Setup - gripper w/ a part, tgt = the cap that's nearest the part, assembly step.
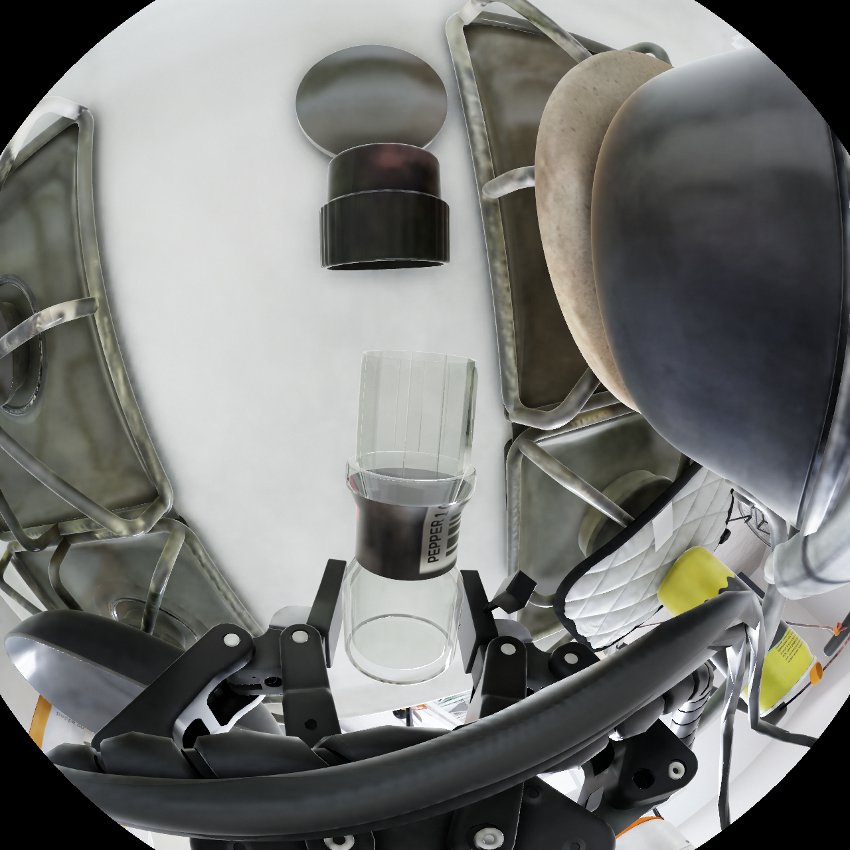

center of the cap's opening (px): (385, 265)
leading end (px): (419, 356)
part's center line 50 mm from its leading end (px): (408, 506)
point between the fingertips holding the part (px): (401, 580)
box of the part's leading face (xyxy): [362, 349, 477, 361]
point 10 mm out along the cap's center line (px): (386, 294)
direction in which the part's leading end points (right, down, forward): [0.08, -0.99, -0.12]
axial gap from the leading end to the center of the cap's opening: 29.9 mm
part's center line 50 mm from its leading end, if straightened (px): (422, 490)
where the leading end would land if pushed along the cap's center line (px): (418, 261)
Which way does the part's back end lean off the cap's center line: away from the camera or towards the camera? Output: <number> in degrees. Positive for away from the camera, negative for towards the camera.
-15
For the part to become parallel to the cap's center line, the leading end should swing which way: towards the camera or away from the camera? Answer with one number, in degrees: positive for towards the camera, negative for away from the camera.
15
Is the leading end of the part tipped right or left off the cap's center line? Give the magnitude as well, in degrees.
right, 6°
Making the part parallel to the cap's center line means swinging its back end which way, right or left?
right
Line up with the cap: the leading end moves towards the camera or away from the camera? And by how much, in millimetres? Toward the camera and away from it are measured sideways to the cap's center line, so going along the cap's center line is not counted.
Hard to tell from this view: probably between 7.0 mm away and 24.0 mm away. I'd look again from closer, or from another side.
